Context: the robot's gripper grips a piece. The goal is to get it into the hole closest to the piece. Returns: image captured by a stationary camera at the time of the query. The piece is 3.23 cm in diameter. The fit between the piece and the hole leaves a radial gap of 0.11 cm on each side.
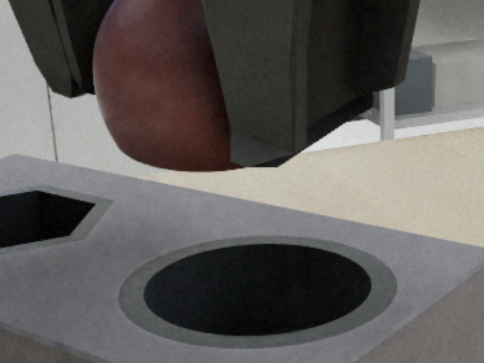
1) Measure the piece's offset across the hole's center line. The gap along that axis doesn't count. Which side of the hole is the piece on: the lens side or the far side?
the far side
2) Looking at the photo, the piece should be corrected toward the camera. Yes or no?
Yes
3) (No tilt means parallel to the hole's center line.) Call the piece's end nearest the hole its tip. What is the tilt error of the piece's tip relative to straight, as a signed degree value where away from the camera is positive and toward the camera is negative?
+8.6°
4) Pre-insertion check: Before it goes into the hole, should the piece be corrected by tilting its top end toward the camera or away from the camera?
Its top end should be tilted 8.6° away from the camera.
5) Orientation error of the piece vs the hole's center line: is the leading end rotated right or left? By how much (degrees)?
left, 1.5°
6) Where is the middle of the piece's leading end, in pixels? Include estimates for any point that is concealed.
(208, 131)
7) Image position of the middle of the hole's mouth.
(256, 285)
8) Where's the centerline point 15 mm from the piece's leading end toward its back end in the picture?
(204, 32)
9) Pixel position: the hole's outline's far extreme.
(252, 244)
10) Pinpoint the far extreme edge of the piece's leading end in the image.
(208, 95)
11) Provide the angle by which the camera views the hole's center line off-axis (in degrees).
66.5°
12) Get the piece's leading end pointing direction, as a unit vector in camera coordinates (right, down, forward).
[0.04, 0.87, 0.49]
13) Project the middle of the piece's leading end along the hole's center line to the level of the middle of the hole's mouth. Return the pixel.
(218, 278)
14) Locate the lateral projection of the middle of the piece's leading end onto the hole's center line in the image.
(248, 134)
